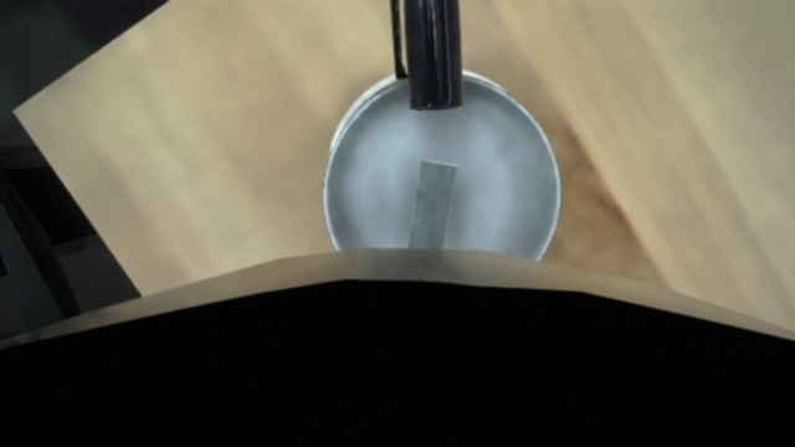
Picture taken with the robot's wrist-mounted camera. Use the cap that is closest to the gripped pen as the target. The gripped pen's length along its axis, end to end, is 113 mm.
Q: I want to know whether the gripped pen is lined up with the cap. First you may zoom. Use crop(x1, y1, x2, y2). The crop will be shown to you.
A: crop(330, 40, 540, 250)
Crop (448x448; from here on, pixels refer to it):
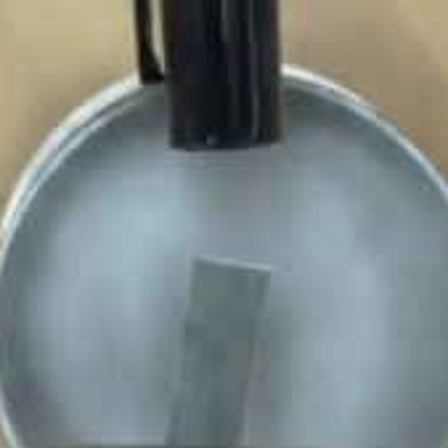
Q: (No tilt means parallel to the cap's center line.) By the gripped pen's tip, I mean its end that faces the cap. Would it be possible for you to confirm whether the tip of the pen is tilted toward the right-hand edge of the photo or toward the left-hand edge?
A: It is tilted toward the right-hand edge.
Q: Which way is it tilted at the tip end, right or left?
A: right
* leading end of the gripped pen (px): (232, 263)
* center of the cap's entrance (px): (226, 147)
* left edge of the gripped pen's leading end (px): (193, 257)
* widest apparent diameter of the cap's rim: 92 px
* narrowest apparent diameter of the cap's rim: 4 px
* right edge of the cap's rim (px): (273, 144)
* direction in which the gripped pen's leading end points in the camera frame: [0.15, -0.98, -0.16]
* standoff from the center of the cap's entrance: 13 mm
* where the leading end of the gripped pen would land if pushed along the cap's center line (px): (226, 147)
